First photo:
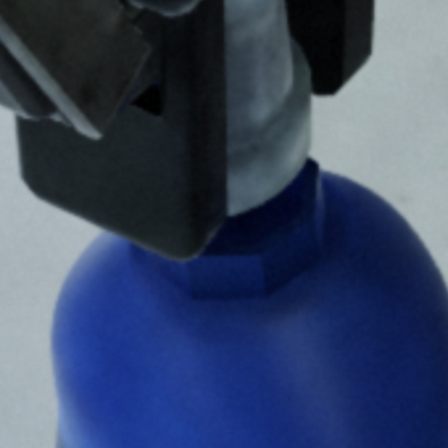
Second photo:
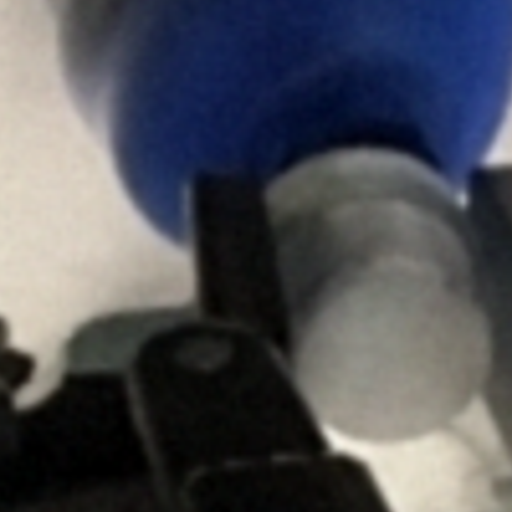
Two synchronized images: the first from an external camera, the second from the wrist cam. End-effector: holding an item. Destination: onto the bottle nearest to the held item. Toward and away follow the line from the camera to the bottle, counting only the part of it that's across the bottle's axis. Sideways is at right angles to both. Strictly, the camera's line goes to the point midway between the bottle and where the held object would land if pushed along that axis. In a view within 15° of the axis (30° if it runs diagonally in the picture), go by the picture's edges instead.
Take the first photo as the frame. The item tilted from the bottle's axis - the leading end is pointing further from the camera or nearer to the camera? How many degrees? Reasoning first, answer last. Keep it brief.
Leading end at (193, 139)
10 mm back along its center line: (190, 70)
If it were straight, that would be at (180, 70)
The difference has a component of 1.3 px nearer to the camera
At about 6.69 px/mm, that's 1.3 / 6.69 = 0.2 mm
Its back end leans asin(0.2 / 10) = 1° that way, so its leading end points further from the camera
Final answer: further, 1 degree
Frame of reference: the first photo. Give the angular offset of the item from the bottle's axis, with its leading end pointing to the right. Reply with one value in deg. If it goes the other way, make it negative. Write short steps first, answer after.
Leading end at (193, 139)
10 mm back along its center line: (190, 70)
If it were straight, that would be at (180, 70)
The difference has a component of 9.9 px to the right
At about 9.81 px/mm, that's 9.9 / 9.81 = 1.0 mm
Its back end leans asin(1.0 / 10) = 6° that way, so its leading end points to the left
Final answer: -6
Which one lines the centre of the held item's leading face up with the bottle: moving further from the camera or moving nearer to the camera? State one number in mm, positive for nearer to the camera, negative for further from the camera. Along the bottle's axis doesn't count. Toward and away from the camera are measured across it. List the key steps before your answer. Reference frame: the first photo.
The first photo: leading end at (193, 139), bottle at (229, 190)
The second photo: leading end at (354, 252), bottle at (357, 194)
Let g be the gap along the axis, d the offset away from the first photo's camera, and s the offset to the right in the first photo
s ≈ -2.7 mm
In the first photo it looks 5.8 mm out along the axis: 0.71 g + 0.71 d = 5.8
In the second photo it looks -2.7 mm across the axis (right is positive): -0.96 d - 0.28 s = -2.7
Solving: g = 4.6 mm, d = 3.6 mm
Final answer: +3.6
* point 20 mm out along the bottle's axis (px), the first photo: (204, 51)
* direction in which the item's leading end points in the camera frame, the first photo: [-0.02, 0.69, 0.73]
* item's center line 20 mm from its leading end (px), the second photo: (388, 342)
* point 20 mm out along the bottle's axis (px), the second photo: (399, 292)
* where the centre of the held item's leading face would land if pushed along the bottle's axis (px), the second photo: (345, 230)
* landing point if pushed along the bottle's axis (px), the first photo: (199, 171)
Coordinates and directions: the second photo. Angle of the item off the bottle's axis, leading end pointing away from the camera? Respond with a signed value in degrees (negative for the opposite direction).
+6
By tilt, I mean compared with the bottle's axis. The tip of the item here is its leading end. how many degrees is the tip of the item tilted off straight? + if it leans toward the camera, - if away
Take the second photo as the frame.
-6°
